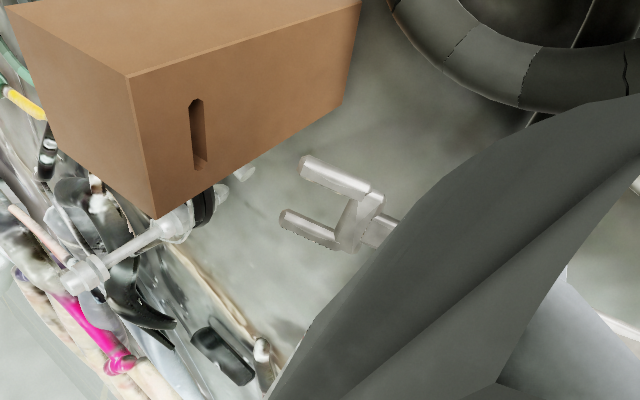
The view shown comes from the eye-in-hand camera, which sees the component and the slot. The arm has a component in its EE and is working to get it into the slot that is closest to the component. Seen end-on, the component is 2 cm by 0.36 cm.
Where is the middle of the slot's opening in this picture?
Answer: [198, 137]

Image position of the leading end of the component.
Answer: [289, 190]

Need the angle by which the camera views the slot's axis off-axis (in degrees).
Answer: 50°

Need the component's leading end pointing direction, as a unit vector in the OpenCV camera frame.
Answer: [-0.91, -0.41, 0.02]

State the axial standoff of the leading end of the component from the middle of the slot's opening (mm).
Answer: 30 mm

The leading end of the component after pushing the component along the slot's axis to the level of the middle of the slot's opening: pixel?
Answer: [192, 132]

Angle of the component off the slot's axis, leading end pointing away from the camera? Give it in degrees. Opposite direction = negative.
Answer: -19

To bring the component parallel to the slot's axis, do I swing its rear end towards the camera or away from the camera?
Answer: towards

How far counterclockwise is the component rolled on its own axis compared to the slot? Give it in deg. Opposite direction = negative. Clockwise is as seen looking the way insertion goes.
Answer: -8

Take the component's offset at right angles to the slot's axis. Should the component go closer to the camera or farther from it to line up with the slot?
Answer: Farther

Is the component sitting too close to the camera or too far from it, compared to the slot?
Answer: Too close

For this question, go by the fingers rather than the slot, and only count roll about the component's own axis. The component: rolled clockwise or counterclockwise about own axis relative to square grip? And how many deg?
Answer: clockwise, 11°
